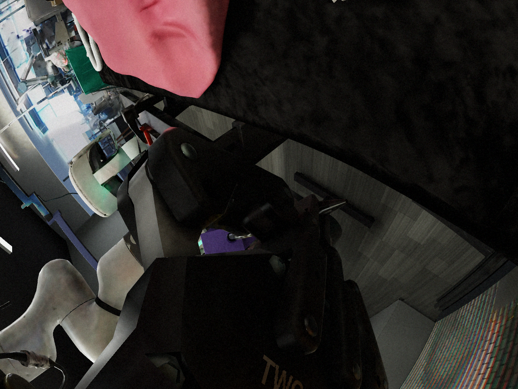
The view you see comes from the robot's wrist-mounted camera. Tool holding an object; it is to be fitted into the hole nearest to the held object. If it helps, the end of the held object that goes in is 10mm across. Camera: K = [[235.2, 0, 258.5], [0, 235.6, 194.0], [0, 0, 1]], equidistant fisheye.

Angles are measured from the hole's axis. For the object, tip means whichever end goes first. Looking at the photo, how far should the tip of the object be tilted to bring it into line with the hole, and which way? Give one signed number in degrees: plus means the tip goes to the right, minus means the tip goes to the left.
25.2°
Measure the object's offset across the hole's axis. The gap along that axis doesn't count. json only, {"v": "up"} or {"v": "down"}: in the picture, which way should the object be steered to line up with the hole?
{"v": "down"}
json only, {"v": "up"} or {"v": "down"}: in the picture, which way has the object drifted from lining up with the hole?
{"v": "up"}
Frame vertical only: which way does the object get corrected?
Toward the bottom
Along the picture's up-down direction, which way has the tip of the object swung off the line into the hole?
Downward
